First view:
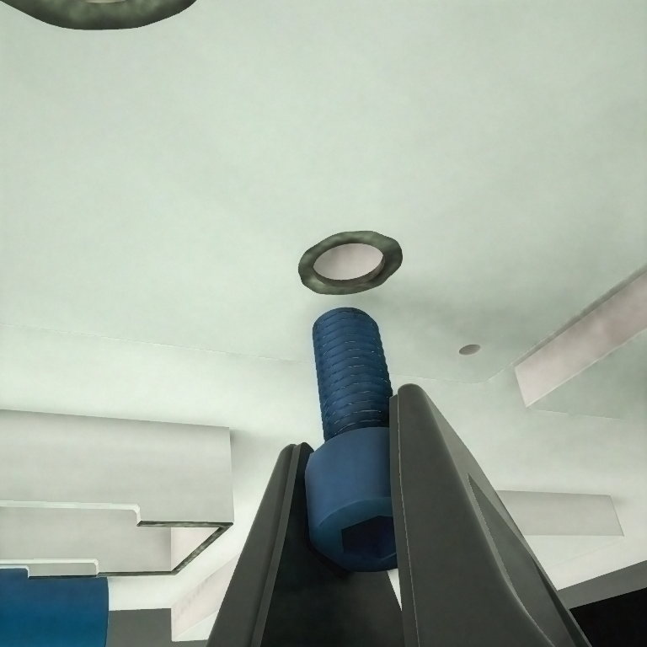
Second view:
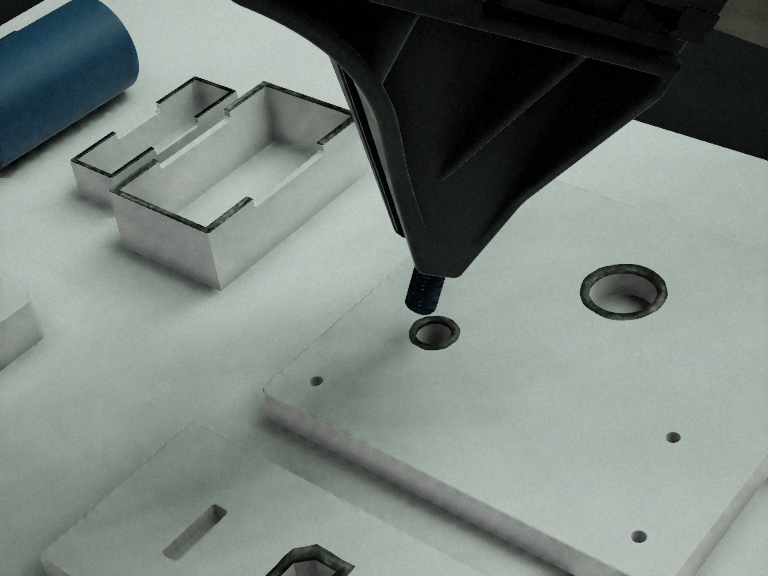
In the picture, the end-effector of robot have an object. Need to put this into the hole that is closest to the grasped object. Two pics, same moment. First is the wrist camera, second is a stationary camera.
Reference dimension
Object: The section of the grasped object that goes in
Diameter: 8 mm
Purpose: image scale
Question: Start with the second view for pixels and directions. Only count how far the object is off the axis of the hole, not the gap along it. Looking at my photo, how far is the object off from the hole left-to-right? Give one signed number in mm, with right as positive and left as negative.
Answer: -2 mm

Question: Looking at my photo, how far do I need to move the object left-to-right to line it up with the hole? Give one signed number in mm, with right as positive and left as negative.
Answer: +2 mm

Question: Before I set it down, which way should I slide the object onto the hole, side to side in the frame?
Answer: Right

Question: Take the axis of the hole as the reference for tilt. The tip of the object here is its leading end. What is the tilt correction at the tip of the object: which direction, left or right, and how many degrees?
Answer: Right, 17.2°

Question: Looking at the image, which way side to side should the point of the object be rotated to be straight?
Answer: Right

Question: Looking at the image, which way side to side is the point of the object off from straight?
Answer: Left

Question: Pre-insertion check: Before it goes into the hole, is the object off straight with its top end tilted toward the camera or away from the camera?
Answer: Its top end is tilted 2.9° toward the camera.

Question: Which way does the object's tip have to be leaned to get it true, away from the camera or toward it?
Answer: Toward

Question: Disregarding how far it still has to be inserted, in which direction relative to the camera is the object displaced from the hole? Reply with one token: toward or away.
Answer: away

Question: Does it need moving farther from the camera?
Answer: No.
